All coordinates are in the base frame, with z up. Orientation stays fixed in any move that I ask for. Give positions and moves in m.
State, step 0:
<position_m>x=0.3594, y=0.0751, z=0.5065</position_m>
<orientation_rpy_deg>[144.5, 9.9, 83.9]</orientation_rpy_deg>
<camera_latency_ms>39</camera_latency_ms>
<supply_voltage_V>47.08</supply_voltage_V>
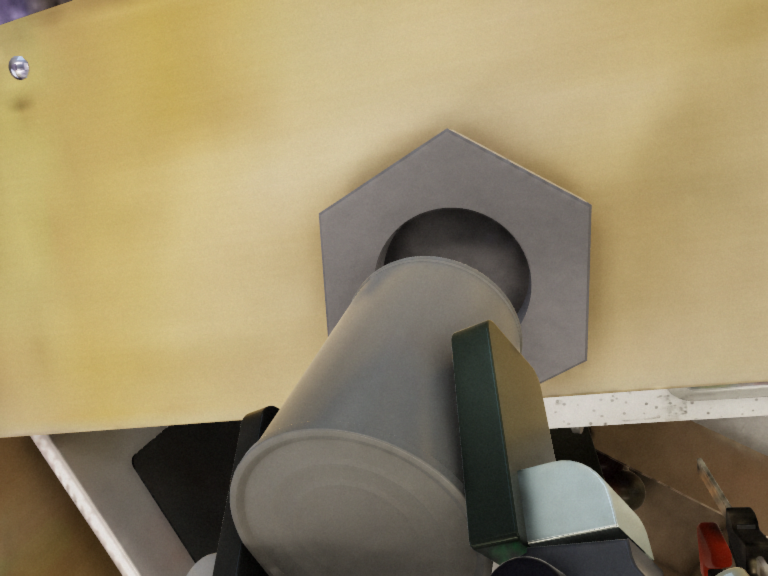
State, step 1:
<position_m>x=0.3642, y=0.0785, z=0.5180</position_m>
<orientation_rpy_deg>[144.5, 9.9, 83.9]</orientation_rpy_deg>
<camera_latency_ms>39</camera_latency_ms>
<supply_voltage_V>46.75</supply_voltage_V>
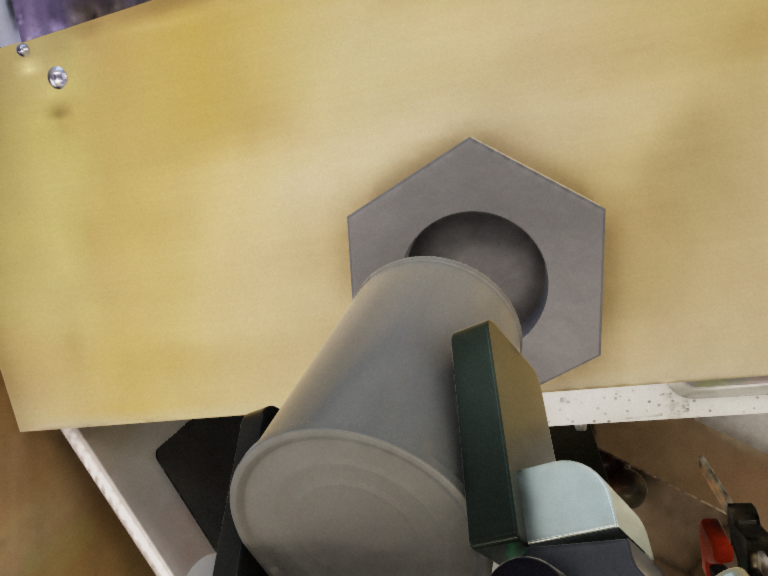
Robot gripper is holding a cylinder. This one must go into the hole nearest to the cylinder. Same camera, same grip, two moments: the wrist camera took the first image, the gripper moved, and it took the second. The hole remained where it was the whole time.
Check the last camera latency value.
39 ms
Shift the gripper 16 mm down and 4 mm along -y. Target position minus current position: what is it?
x=0.0000, y=-0.0040, z=-0.0160
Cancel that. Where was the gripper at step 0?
x=0.3594, y=0.0751, z=0.5065
